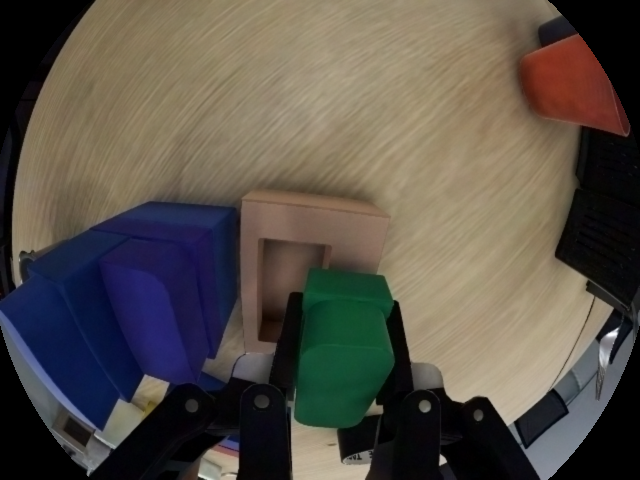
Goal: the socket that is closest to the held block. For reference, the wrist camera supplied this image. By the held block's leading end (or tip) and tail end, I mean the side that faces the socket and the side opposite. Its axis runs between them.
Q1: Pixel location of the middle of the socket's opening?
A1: (289, 300)
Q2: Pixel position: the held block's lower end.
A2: (336, 327)
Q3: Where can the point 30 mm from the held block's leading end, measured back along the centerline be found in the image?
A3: (336, 380)
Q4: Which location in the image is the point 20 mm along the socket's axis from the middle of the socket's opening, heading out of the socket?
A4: (287, 327)
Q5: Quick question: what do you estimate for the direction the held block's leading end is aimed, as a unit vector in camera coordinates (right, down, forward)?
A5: [0.05, -0.36, 0.93]
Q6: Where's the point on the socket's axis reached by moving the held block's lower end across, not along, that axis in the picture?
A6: (288, 318)
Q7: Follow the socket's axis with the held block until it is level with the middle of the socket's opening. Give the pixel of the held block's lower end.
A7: (333, 310)
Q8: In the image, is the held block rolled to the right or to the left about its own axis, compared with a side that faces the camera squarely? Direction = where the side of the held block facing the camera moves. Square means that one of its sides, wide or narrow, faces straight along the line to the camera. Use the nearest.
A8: Right
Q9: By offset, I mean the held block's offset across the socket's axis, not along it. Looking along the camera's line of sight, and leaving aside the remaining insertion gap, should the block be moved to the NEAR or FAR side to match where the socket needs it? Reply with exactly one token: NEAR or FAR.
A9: NEAR
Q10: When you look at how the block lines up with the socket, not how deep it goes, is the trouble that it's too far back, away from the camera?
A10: Yes
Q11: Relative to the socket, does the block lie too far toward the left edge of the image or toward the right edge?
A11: It lies too far toward the right edge.
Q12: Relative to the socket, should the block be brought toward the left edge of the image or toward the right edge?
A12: It should be brought toward the left edge.
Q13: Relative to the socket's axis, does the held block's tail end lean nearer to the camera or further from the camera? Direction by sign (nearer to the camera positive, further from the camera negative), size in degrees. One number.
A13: 0
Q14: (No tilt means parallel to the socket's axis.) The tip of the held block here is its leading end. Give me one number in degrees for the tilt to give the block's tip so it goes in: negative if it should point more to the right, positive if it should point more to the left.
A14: +7°
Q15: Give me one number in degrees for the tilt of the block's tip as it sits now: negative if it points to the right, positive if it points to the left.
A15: -7°
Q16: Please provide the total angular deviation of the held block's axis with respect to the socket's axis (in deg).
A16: 7°
